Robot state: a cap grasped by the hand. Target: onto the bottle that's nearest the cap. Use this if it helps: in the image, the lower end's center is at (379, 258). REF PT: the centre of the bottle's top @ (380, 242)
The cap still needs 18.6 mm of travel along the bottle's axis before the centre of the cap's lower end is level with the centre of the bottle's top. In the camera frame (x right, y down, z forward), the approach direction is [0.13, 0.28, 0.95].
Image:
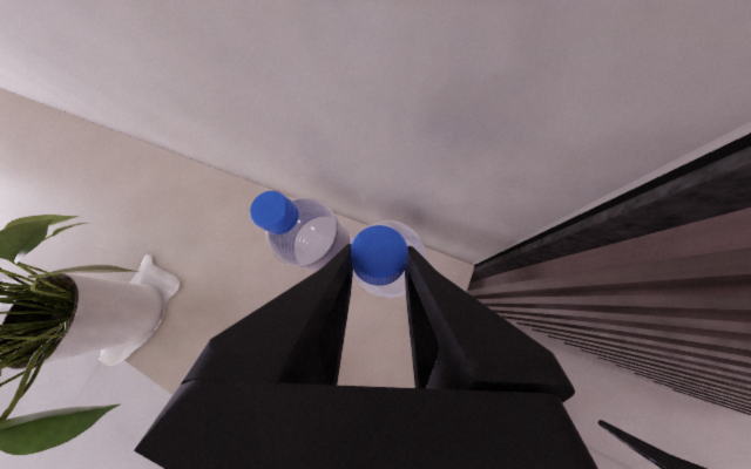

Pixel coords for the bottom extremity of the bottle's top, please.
(380, 262)
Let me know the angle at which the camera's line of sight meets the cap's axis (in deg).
22°
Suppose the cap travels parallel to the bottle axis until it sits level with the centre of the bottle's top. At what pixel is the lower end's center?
(382, 263)
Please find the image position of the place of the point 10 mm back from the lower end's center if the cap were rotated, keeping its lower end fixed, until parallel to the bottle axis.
(376, 255)
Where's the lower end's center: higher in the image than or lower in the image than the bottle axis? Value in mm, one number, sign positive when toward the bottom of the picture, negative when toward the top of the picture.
13.7
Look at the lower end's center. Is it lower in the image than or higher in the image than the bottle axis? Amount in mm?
Lower, 13.7 mm
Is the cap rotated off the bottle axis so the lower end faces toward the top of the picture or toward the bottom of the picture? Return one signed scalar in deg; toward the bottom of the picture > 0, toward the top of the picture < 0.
12
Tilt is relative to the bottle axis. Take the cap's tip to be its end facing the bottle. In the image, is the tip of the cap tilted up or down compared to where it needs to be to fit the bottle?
down
